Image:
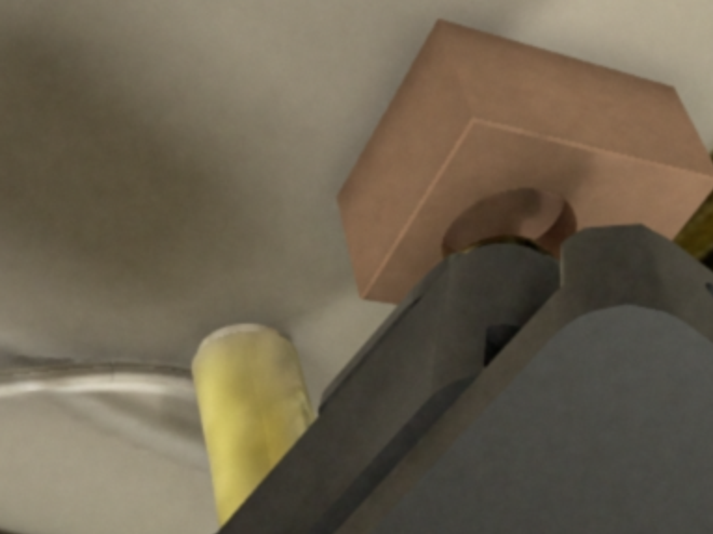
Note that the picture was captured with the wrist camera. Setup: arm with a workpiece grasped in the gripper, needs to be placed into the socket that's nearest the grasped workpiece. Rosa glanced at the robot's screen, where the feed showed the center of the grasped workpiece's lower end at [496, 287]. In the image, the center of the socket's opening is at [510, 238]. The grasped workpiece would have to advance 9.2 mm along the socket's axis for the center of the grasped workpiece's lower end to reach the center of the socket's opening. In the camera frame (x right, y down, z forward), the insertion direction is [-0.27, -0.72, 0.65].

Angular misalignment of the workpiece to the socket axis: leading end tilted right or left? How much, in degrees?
Left, 2.8°

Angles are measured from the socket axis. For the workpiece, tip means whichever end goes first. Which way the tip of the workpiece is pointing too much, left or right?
It points too much to the left.

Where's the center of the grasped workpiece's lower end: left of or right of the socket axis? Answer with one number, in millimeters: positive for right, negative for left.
-4.4

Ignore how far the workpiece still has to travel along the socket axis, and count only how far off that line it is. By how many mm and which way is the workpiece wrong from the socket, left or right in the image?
4.4 mm left

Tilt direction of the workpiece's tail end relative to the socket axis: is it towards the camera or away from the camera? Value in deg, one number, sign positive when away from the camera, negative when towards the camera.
-9.6

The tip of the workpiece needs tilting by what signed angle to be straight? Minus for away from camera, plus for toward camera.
+9.6°
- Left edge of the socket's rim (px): [443, 261]
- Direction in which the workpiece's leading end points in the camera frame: [-0.28, -0.59, 0.76]
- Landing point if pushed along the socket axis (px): [483, 245]
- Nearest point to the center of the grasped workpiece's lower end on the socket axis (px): [524, 281]
